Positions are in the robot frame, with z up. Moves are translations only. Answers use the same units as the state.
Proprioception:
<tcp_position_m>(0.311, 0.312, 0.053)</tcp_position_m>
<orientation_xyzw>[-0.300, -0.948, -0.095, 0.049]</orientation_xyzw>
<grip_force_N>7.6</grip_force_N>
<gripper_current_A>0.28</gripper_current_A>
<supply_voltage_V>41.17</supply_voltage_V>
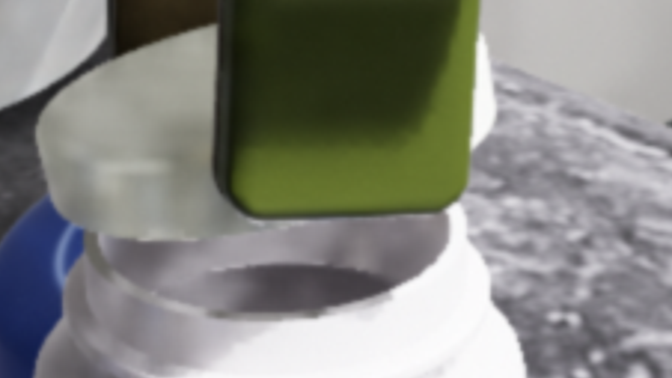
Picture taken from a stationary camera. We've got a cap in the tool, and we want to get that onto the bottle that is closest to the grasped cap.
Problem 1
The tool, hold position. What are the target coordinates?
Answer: (0.311, 0.312, 0.053)

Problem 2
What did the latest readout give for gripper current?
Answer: 0.28 A

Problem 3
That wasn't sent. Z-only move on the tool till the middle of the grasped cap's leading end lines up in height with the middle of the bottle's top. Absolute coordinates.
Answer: (0.311, 0.312, 0.045)
